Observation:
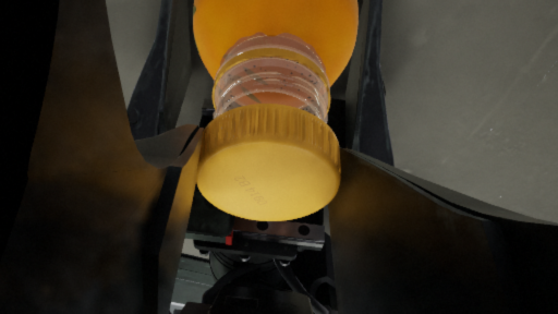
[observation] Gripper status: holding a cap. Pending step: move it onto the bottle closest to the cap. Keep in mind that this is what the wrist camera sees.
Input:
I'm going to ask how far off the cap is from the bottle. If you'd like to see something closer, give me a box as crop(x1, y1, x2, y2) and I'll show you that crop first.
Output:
crop(140, 0, 390, 250)
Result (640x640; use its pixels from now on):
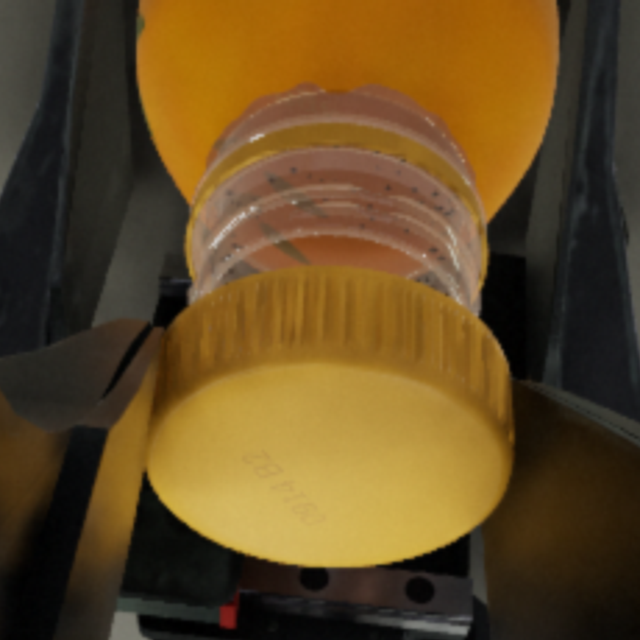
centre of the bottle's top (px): (332, 329)
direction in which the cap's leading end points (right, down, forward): [0.02, -0.79, 0.62]
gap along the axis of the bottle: 14 mm
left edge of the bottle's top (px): (193, 321)
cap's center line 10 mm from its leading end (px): (328, 463)
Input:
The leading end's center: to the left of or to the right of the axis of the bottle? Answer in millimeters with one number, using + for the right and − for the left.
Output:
0
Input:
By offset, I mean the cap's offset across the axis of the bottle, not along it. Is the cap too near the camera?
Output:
Yes
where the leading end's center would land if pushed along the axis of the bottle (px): (336, 300)
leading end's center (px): (331, 390)
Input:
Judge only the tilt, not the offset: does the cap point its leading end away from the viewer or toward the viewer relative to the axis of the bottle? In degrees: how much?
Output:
toward, 1°
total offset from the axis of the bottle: 5 mm
